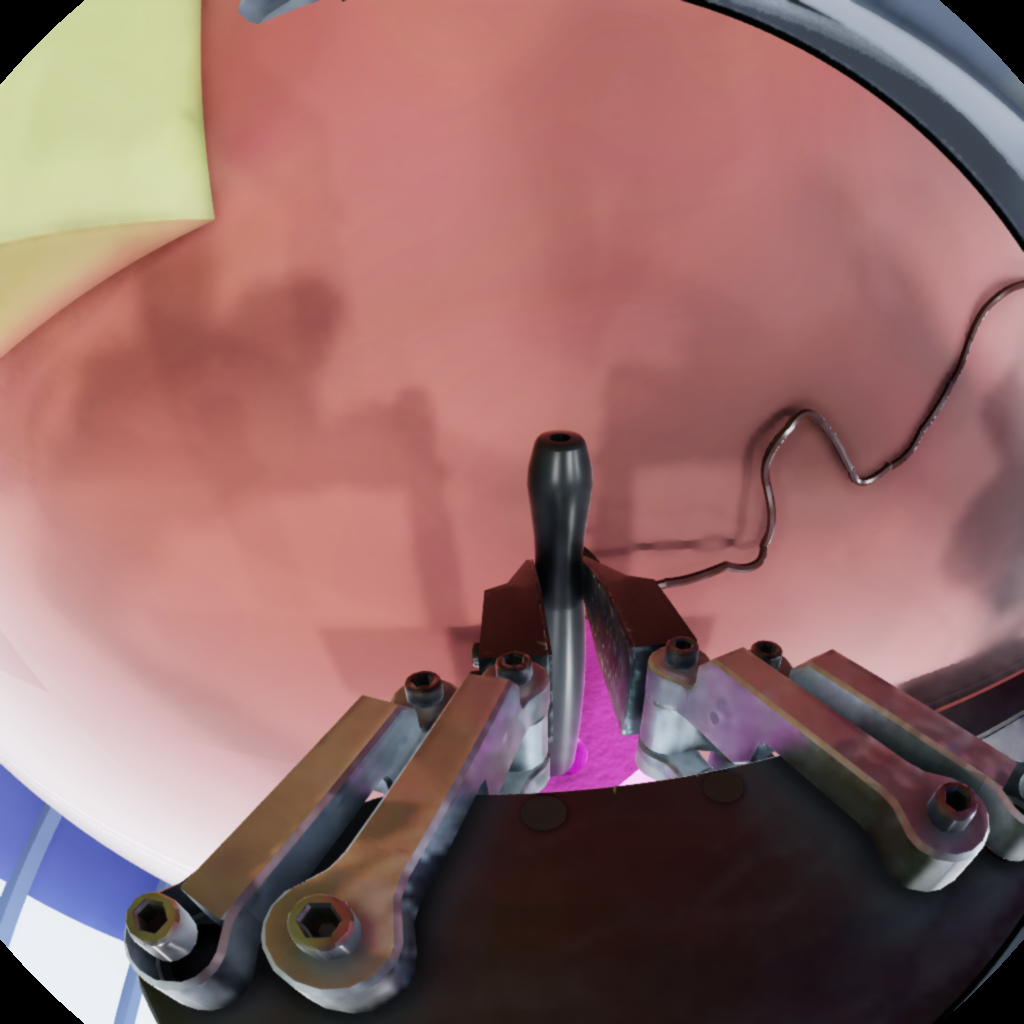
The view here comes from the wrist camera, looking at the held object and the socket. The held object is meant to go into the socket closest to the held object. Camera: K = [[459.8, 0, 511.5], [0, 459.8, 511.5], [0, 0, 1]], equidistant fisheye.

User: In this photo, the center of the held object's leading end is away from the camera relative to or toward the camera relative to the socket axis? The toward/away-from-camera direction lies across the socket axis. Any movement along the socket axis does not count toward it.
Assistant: toward
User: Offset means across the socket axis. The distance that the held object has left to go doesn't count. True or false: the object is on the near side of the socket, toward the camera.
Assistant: True
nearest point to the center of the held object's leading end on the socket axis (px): [563, 750]
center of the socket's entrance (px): [563, 754]
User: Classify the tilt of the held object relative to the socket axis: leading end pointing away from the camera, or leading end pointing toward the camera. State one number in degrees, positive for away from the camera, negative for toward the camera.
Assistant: 0
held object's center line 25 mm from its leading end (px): [552, 728]
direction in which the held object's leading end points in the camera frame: [0.05, 0.85, 0.52]
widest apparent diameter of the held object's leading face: 46 px
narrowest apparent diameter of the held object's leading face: 38 px
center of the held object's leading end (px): [551, 757]
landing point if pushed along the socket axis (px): [551, 761]
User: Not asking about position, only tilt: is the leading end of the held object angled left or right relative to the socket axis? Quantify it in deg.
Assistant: 0°
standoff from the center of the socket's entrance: 3 mm
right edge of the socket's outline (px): [588, 754]
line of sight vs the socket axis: 28°
